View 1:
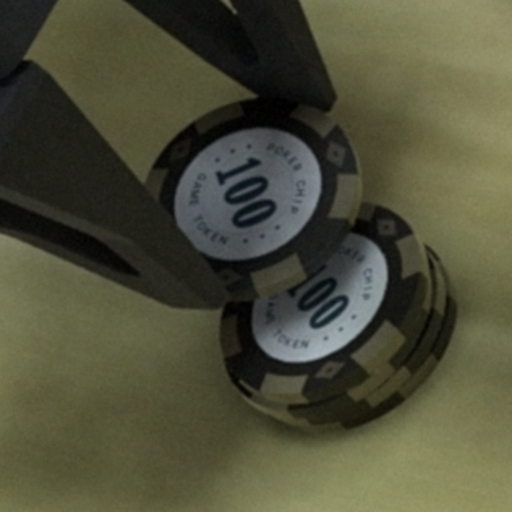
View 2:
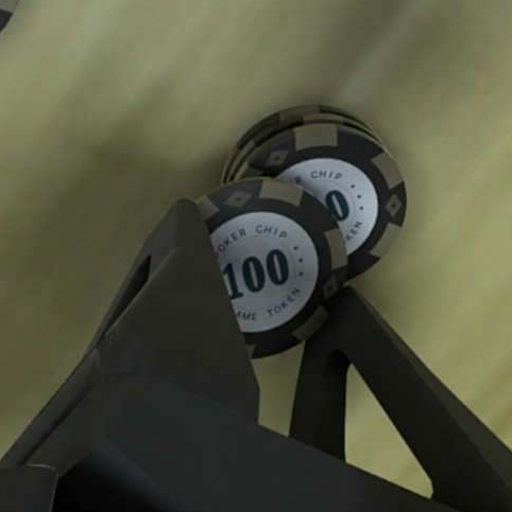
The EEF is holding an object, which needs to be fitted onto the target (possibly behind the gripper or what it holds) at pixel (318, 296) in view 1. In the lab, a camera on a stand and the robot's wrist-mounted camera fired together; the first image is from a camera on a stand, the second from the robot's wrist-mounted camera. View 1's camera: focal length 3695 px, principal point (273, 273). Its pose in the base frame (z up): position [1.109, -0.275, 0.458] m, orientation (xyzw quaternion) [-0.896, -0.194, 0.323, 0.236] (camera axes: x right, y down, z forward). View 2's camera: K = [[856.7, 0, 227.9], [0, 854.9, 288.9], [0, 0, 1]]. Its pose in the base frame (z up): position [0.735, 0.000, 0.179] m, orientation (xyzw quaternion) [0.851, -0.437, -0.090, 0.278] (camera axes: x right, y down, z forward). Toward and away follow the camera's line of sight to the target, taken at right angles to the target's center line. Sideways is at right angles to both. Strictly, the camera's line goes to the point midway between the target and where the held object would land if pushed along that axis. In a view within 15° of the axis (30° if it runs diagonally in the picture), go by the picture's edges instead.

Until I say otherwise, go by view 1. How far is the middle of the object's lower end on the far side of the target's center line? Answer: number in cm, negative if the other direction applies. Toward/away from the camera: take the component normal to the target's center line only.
1.67
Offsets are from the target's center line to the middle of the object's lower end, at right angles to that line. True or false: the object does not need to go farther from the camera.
True
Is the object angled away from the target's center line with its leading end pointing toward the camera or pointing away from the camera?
away
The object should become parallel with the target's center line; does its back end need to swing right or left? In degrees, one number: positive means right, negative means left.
-7
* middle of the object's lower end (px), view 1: (252, 202)
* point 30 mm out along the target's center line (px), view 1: (233, 199)
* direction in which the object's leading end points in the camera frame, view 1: [0.30, 0.50, 0.81]
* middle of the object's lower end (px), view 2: (253, 268)
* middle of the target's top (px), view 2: (318, 214)
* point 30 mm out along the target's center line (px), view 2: (345, 288)
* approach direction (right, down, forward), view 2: [-0.09, -0.55, 0.83]
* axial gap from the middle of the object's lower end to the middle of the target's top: 1.16 cm
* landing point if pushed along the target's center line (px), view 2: (247, 241)
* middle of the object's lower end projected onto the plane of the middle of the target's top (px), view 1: (284, 239)
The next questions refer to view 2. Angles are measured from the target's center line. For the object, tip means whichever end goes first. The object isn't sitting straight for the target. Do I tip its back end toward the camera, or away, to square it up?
Away
